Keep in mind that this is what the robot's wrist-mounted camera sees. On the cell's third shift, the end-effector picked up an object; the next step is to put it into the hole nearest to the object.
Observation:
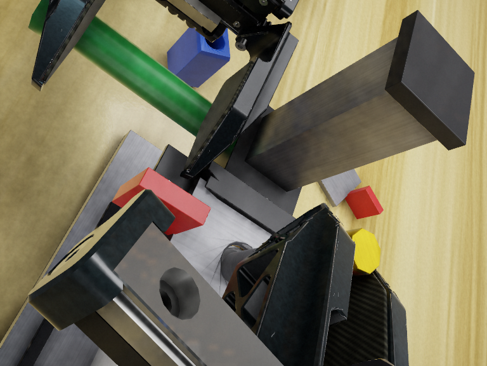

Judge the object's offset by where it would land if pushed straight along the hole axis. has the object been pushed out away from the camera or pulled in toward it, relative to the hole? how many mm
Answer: pulled in toward the camera, 4.7 mm

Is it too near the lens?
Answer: Yes

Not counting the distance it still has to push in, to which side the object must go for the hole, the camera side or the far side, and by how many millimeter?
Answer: To the far side, 4.7 mm.

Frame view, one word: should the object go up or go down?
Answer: up

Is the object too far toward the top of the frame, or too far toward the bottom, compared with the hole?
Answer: Too far toward the bottom

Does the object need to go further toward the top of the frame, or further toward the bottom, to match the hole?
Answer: Further toward the top
